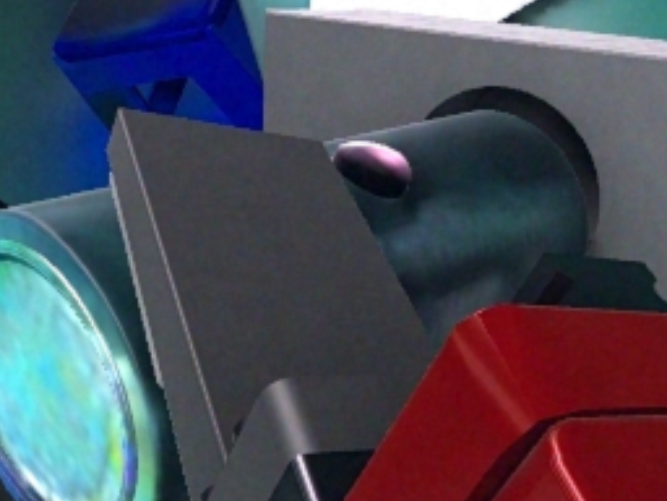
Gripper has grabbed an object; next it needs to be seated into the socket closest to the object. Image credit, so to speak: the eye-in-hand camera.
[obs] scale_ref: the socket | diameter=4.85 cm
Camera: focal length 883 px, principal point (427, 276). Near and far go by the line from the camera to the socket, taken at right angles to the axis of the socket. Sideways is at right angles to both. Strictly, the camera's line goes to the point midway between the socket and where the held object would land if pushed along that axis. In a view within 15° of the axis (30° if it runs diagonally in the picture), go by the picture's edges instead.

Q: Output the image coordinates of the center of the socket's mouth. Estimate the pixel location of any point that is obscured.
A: (495, 195)
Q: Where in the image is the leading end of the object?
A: (495, 216)
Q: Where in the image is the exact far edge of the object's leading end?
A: (422, 253)
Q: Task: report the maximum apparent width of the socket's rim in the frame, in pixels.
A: 215
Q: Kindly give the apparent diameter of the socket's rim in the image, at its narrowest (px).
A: 194
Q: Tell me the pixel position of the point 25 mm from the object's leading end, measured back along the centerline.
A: (428, 242)
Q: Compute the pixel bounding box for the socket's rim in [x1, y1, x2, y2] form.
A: [401, 86, 600, 298]
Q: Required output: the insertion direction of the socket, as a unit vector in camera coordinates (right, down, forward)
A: [0.47, -0.26, 0.84]
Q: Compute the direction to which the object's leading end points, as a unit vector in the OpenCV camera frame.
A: [0.59, -0.26, 0.76]
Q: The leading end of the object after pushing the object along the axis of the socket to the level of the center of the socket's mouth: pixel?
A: (501, 213)
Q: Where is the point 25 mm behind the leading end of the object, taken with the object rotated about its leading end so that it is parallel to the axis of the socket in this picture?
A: (444, 243)
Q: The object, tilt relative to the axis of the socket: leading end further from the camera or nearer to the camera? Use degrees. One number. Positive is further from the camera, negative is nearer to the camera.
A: -8
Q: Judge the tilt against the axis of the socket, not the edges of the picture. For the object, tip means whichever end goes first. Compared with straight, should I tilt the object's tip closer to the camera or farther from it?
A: Farther from the camera.
